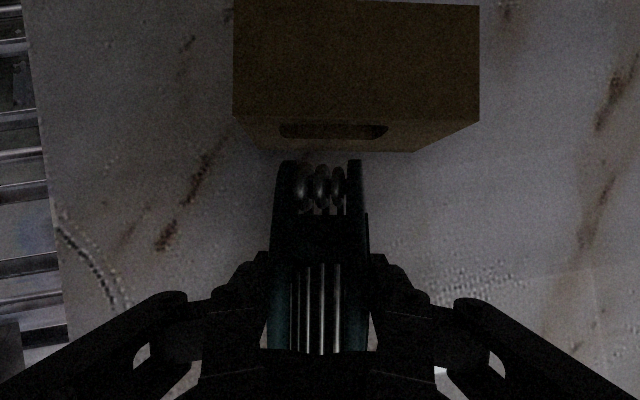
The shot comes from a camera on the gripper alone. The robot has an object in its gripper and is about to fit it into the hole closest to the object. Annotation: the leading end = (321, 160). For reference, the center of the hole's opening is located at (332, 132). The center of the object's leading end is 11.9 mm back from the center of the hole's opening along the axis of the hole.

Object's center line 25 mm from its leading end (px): (320, 218)
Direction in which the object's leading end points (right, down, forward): [0.02, -1.00, 0.03]
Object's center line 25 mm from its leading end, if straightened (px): (321, 218)
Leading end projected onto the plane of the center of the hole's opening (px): (322, 132)
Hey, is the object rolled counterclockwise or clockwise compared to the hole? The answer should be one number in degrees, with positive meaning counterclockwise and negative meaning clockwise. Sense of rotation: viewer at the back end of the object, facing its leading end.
16
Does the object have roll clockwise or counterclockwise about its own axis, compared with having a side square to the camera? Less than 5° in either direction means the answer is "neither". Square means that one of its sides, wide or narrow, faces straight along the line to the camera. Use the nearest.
Counterclockwise
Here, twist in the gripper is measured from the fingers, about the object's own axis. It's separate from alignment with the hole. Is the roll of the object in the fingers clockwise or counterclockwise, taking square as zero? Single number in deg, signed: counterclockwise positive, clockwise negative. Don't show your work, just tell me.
12
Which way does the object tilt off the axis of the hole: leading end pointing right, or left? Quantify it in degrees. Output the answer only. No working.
1° right
